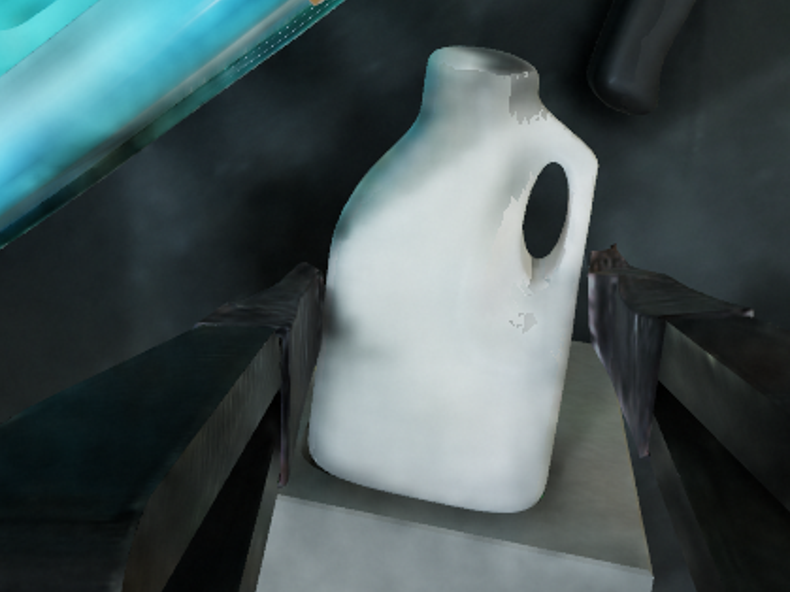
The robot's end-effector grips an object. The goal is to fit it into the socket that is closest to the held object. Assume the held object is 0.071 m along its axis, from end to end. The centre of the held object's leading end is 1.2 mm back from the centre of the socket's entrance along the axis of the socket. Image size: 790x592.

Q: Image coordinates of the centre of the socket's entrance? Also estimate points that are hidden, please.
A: (426,441)
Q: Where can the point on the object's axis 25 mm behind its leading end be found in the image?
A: (447,317)
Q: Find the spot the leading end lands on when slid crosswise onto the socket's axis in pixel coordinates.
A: (427,434)
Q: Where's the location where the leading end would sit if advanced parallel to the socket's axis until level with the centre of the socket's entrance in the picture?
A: (427,453)
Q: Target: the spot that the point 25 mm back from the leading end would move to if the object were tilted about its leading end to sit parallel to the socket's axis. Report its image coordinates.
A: (445,311)
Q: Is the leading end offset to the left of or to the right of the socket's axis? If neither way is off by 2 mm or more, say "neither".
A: neither
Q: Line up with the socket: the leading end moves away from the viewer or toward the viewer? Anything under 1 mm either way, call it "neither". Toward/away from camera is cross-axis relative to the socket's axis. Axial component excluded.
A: Away
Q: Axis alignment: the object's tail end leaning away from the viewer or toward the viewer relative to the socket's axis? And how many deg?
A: Toward, 5 deg
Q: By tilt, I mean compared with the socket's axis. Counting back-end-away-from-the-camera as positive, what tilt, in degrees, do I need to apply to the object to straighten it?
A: 5 degrees
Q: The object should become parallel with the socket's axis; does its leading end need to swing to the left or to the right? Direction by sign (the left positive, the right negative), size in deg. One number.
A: -1
